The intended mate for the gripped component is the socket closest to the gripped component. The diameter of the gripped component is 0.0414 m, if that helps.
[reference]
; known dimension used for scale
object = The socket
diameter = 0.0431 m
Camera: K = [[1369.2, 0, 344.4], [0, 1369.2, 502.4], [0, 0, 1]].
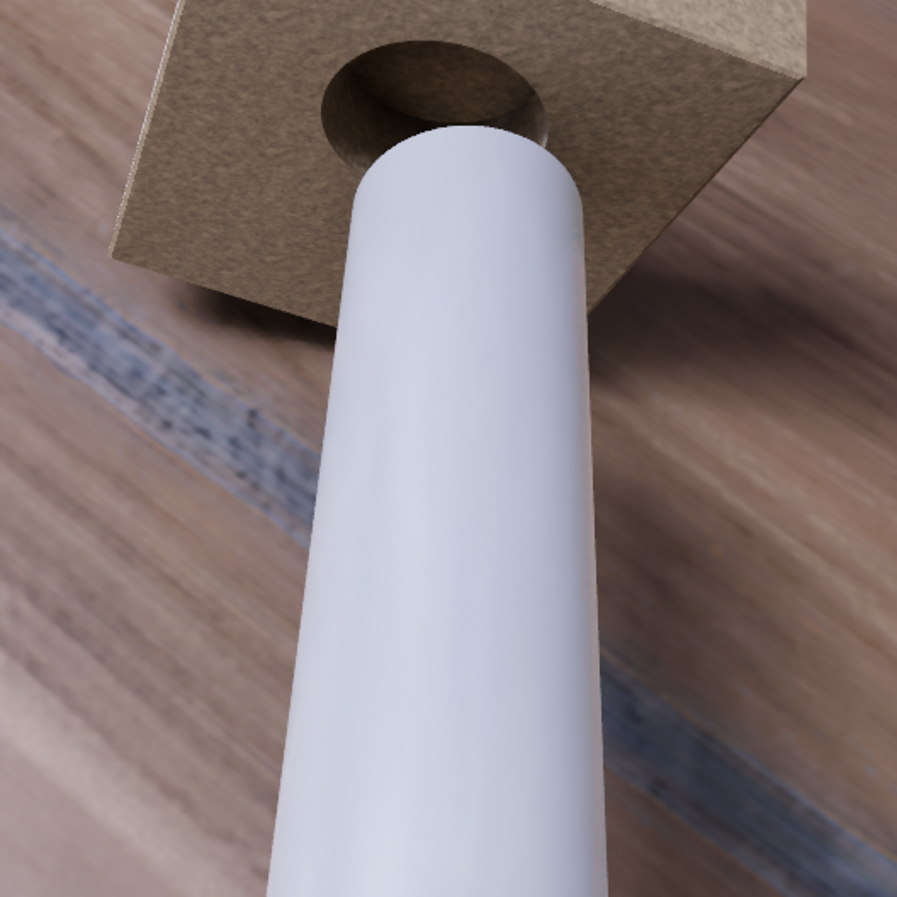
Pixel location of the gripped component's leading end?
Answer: (466, 215)

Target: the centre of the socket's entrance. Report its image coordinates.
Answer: (433, 126)

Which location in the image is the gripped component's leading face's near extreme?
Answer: (480, 120)

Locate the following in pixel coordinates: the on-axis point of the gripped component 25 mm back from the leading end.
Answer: (462, 311)

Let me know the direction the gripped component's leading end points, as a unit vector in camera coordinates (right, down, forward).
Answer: [0.08, -0.78, 0.62]

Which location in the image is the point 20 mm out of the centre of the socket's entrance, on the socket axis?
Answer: (420, 209)

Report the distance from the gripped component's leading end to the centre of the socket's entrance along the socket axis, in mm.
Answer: 21.1

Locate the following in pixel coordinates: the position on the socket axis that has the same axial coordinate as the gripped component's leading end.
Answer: (419, 214)

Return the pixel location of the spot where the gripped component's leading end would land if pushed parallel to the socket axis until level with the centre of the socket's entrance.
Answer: (478, 126)

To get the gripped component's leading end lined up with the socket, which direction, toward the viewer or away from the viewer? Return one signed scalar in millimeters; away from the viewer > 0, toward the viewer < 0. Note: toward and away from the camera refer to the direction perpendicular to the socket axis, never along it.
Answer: 1.4

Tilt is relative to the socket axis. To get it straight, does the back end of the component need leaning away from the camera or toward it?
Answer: Away from the camera

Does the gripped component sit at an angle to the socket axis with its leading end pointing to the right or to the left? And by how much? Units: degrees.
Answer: 3 degrees left

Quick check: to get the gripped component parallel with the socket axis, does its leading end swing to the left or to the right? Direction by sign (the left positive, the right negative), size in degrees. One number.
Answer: -3

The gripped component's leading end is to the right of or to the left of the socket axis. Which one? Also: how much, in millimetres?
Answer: 8.5 mm right

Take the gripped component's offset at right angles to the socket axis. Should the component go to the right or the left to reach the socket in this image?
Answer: The left
